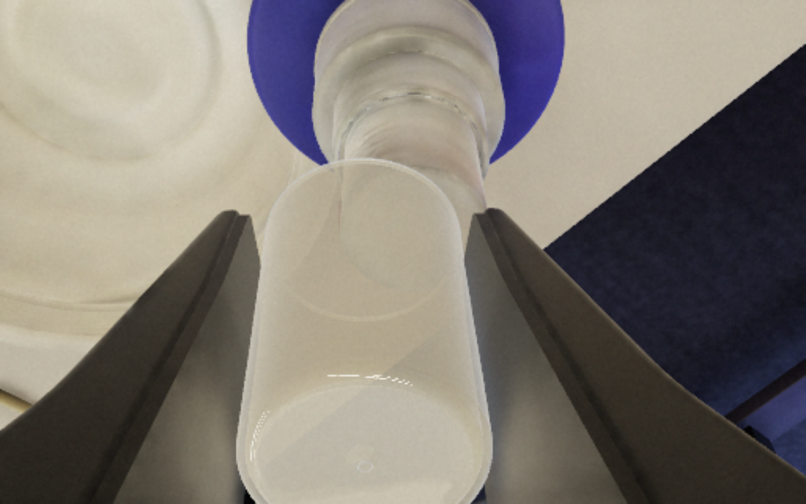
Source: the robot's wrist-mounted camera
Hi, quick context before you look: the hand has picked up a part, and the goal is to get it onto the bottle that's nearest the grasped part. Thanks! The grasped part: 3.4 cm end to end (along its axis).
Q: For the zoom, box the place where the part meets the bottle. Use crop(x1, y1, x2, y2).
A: crop(220, 24, 700, 504)
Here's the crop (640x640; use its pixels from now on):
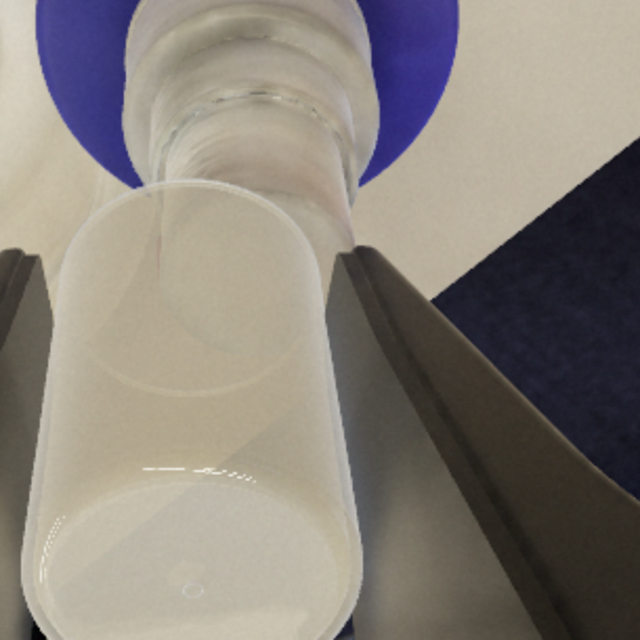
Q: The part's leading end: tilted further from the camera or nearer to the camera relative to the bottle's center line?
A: further
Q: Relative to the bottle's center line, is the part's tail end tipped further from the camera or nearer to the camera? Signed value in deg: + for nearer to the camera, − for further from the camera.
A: +2
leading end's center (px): [190, 293]
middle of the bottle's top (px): [259, 282]
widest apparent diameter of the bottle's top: 199 px
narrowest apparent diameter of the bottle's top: 164 px
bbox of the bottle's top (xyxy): [159, 196, 357, 361]
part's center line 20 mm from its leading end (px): [191, 447]
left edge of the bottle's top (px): [158, 285]
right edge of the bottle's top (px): [360, 280]
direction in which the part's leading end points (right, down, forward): [-0.04, -0.56, 0.83]
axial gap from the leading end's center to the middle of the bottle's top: 1.6 mm
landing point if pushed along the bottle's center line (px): [190, 282]
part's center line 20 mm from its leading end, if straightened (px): [188, 453]
